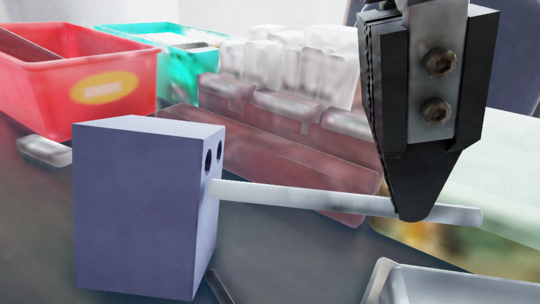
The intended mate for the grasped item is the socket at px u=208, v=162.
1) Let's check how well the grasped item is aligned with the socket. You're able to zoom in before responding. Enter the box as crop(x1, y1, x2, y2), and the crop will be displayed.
crop(150, 100, 310, 260)
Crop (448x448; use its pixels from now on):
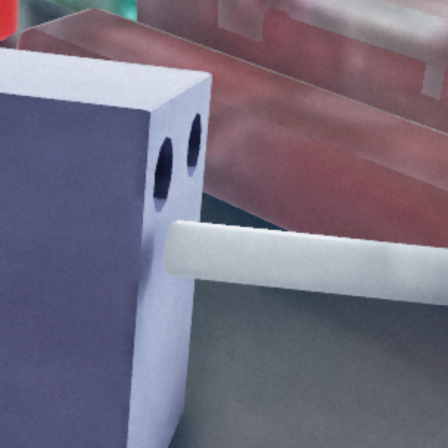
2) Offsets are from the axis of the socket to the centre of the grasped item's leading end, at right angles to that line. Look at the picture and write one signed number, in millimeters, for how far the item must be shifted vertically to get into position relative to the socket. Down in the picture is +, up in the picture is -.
-8.2 mm
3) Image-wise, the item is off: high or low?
Low
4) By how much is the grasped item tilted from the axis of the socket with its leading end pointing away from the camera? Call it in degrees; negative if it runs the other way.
1
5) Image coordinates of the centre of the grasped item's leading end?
(169, 247)
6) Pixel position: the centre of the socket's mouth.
(163, 174)
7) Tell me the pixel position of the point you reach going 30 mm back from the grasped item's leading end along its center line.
(431, 275)
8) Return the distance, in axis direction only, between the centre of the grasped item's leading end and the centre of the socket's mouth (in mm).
2.3 mm
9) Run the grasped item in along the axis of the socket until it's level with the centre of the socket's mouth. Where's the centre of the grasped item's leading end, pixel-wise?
(149, 244)
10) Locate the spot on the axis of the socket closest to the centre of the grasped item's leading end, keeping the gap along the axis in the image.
(182, 176)
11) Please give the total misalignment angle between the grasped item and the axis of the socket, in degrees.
1 deg
